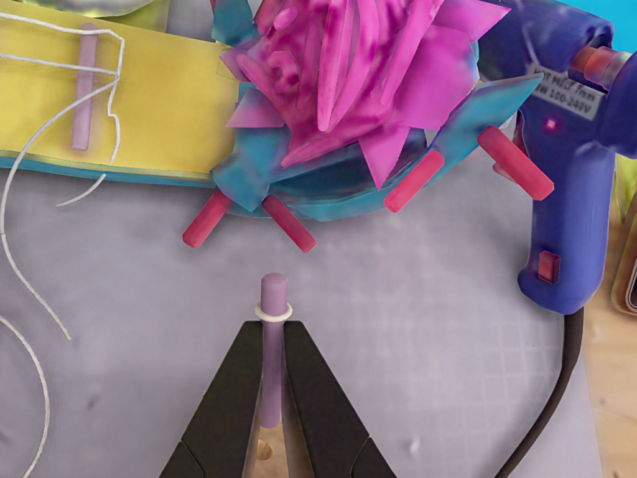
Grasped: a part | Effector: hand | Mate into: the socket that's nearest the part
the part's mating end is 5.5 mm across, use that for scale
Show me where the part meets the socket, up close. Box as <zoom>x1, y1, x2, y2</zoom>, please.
<zoom>170, 288, 360, 478</zoom>
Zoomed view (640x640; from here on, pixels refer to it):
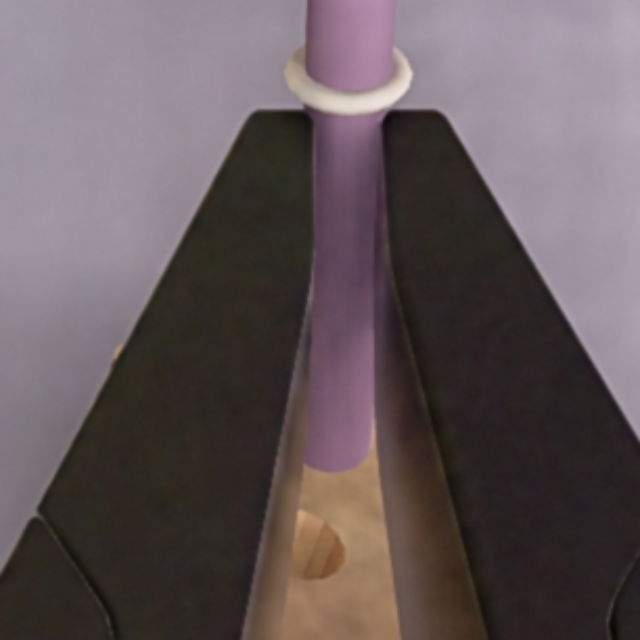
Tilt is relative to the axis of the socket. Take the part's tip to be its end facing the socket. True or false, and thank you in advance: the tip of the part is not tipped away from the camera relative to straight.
False
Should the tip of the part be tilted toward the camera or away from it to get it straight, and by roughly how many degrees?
Toward the camera, 12°
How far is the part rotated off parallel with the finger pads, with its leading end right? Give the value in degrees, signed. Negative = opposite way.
0
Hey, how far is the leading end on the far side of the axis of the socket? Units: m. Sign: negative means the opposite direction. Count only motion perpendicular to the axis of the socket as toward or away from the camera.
0.000
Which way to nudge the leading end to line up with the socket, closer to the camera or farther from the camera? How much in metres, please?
0.000 m
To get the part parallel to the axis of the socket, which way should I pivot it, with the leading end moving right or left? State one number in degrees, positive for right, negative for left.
-14
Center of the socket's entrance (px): [297, 543]
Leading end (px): [332, 451]
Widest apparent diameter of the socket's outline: 99 px
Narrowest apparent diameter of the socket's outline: 65 px
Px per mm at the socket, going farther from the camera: 9.1
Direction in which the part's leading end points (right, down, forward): [-0.07, 0.89, 0.44]
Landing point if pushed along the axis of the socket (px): [295, 545]
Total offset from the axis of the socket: 0.000 m
